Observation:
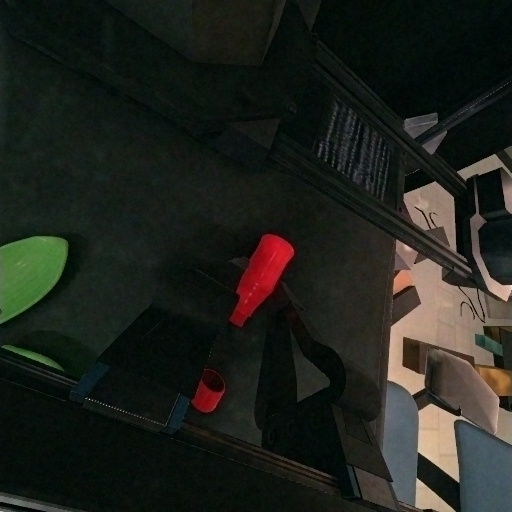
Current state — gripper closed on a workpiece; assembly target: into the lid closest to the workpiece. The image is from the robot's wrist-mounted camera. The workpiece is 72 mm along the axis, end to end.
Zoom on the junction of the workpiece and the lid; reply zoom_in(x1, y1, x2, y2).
zoom_in(140, 240, 310, 410)
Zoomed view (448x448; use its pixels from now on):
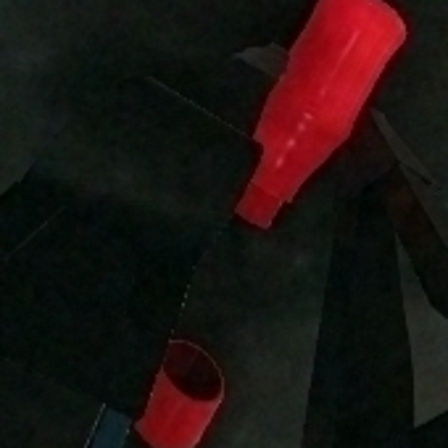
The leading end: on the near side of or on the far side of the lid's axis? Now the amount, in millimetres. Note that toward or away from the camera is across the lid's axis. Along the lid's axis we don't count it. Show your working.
Leading end at [245, 212], lid at [192, 369]
Gap along the axis ≈ 38.1 mm
Pushed straight in, it lands at [167, 341]
Its miss has a component of 7.1 px to the far side
Scale that way ≈ 2.41 px/mm
Offset = 7.1 / 2.41 = 2.9 mm
Final answer: 2.9 mm to the far side
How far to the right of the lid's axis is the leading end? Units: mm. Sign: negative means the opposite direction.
-9.3
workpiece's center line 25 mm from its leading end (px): [291, 135]
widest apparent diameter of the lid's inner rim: 70 px
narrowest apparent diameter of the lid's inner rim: 42 px
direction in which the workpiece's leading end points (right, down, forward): [-0.52, 0.83, -0.20]
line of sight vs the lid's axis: 61 deg
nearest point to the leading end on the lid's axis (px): [272, 233]
